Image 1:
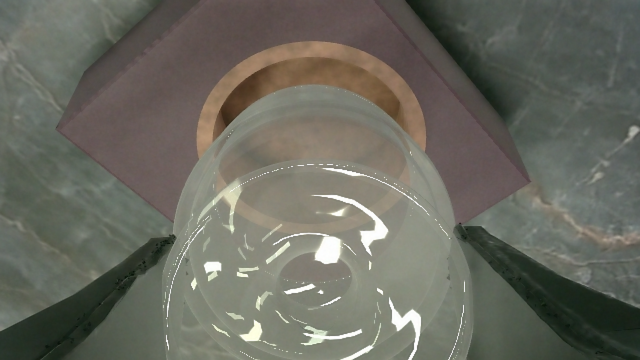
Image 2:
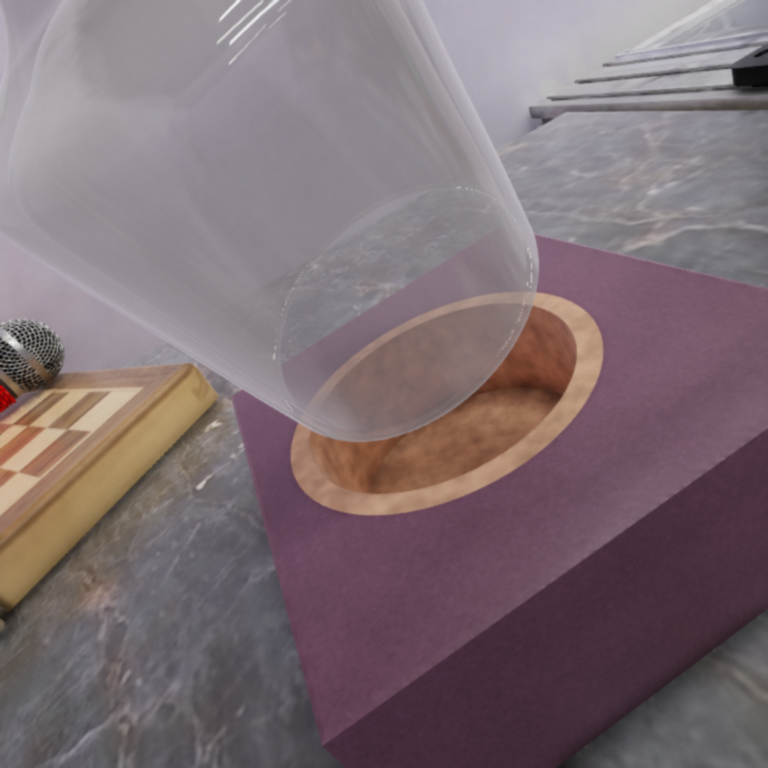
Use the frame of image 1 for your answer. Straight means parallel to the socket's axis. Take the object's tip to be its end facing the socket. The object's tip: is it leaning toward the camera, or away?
away
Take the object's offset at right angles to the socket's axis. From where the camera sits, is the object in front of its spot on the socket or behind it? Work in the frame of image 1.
behind
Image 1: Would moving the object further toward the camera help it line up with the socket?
Yes
